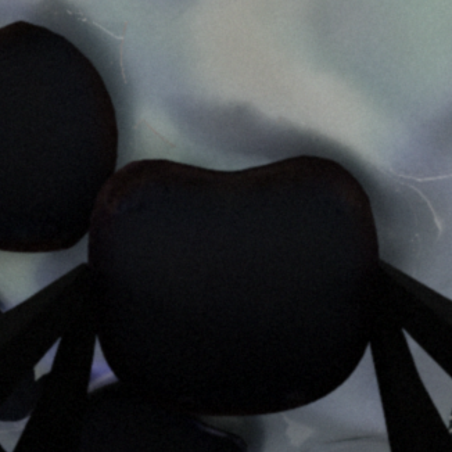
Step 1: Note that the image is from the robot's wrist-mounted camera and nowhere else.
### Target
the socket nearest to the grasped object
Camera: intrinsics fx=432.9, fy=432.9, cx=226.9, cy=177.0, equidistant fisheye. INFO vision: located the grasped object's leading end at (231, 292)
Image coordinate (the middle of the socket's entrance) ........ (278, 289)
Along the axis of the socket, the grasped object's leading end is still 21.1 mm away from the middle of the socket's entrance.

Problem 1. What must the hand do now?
Swing the grasped object's rear end 9° further from the camera, pivoting on its leading end. Move the grasped object 13.9 mm to the right and 13.9 mm further from the camera. Then slide it straight in.

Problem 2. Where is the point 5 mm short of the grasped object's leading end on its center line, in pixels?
(230, 300)

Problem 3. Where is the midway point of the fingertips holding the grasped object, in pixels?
(231, 281)

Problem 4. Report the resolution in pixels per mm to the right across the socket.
3.1

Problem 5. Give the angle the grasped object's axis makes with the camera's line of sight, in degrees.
23

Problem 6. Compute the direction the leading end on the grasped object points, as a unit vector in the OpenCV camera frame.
[0.02, -0.14, 0.99]

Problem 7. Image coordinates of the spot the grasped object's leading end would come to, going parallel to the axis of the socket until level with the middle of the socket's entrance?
(230, 256)

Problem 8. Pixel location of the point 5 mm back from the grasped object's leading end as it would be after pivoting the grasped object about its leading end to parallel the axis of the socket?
(231, 302)
